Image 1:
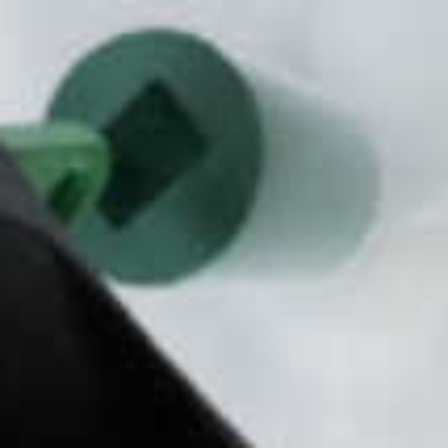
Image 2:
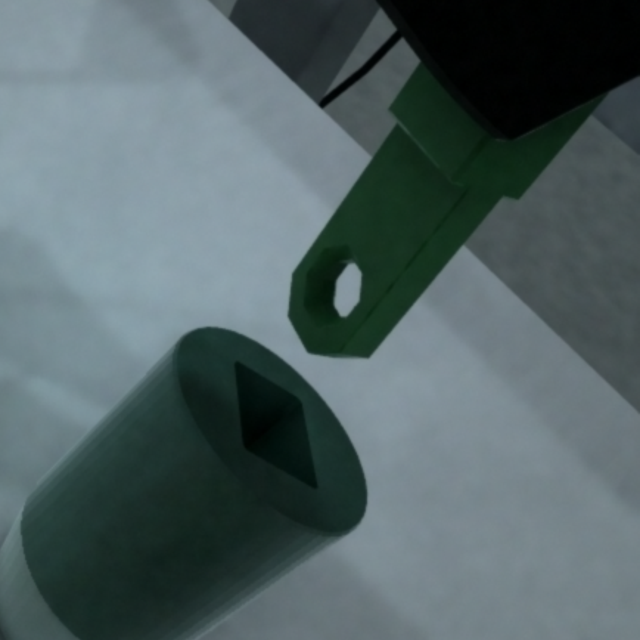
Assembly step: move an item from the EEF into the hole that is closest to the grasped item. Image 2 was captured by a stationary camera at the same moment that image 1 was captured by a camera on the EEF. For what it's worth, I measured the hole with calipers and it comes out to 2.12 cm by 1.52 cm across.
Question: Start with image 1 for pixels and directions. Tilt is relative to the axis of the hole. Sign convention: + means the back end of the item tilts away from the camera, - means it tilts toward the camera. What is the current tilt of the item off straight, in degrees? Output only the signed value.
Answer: -9
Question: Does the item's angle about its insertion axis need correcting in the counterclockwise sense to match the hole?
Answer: No.
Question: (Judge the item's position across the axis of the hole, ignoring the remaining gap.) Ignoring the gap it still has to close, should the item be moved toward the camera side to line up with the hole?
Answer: No
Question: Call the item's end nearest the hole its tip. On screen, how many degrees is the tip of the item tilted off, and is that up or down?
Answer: 8°, up
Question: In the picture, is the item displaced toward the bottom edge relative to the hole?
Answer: Yes
